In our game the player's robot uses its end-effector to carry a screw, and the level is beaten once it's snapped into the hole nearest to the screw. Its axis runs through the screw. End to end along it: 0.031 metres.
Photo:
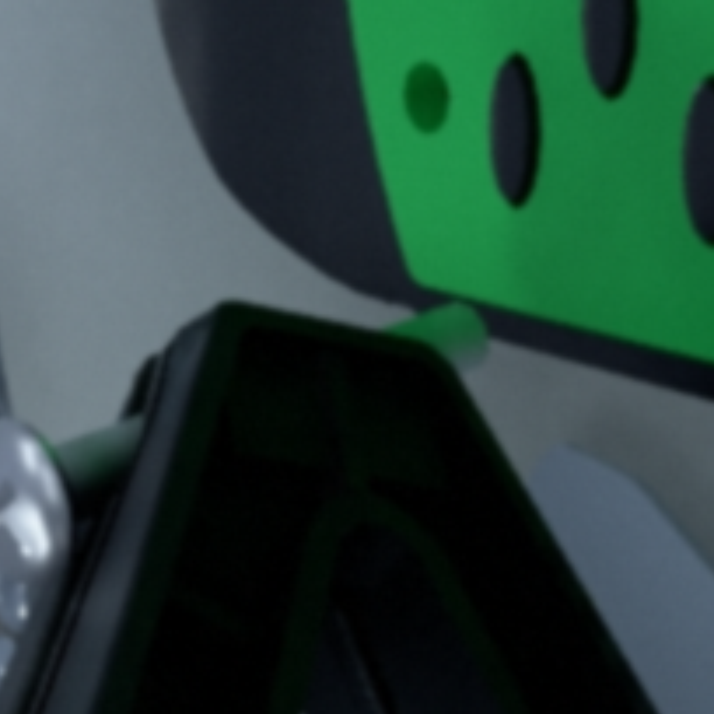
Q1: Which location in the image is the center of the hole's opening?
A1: (426, 97)

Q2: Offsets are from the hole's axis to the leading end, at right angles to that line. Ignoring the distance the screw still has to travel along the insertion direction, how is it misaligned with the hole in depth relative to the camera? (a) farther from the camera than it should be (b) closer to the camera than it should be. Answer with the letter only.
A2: b

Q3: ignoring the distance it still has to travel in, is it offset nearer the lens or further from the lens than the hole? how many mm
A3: nearer the lens, 6 mm

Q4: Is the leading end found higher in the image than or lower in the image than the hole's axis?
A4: Lower

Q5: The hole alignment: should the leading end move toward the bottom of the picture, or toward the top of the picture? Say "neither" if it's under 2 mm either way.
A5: Up

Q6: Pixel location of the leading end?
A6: (463, 336)

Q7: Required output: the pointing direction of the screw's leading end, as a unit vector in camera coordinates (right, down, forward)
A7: [0.75, -0.15, 0.64]

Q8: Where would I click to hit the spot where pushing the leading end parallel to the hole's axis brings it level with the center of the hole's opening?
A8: (526, 326)

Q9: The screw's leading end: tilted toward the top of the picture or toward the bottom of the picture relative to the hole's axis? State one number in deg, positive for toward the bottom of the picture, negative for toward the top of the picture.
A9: -8

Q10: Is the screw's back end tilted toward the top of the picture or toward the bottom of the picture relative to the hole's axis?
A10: Down

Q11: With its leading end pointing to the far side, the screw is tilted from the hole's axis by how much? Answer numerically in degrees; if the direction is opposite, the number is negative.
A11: 5

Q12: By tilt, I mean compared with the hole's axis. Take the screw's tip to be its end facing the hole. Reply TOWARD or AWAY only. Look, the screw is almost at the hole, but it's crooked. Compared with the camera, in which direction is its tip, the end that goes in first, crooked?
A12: AWAY

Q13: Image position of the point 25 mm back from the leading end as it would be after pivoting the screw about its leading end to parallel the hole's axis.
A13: (61, 401)

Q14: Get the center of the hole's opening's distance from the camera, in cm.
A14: 13.0 cm

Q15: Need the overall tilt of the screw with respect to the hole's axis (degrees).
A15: 9 deg
